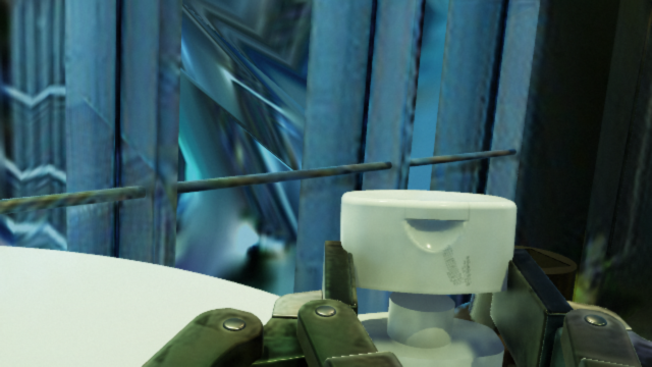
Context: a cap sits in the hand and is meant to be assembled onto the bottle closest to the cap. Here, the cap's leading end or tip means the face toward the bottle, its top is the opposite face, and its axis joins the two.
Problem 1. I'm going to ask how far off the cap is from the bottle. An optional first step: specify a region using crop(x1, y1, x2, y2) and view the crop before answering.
crop(270, 120, 510, 360)
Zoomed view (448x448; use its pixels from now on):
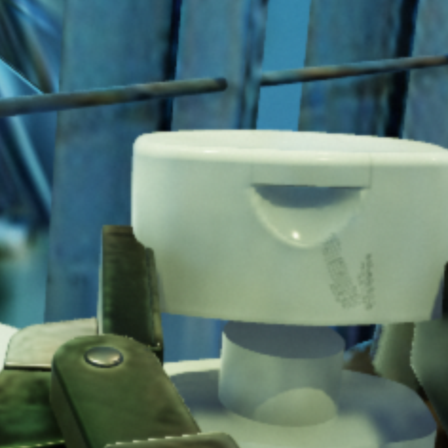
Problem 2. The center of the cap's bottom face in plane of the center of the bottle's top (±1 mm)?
No
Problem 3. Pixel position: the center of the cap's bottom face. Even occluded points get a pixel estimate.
(285, 298)
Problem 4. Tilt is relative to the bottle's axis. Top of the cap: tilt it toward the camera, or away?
Toward
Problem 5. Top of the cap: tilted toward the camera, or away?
Away
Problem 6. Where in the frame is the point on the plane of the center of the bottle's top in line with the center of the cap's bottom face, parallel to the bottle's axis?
(282, 334)
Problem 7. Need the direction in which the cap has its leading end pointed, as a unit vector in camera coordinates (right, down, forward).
[-0.03, 1.00, 0.09]
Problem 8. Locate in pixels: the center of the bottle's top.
(283, 333)
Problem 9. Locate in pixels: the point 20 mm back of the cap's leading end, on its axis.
(292, 163)
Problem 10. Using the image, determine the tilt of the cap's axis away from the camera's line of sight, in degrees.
76°
